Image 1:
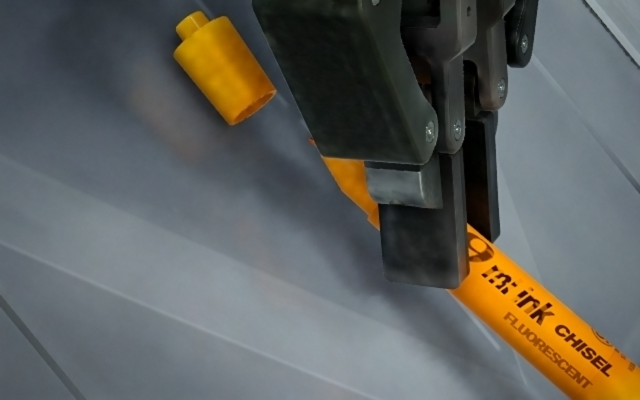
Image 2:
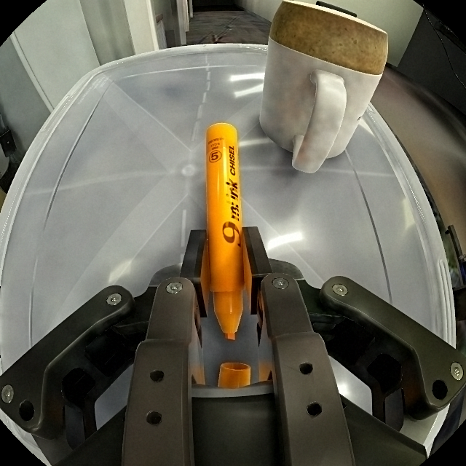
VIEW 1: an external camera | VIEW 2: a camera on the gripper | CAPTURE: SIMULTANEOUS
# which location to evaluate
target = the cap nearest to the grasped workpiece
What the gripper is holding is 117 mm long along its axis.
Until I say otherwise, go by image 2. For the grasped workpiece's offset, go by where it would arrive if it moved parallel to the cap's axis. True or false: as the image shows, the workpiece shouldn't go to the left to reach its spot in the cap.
True
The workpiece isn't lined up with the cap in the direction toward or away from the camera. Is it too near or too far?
Too near
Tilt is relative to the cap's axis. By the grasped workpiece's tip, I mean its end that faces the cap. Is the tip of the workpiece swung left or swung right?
It's swung right.
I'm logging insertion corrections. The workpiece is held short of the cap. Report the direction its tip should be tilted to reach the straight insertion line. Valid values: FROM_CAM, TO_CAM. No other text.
TO_CAM
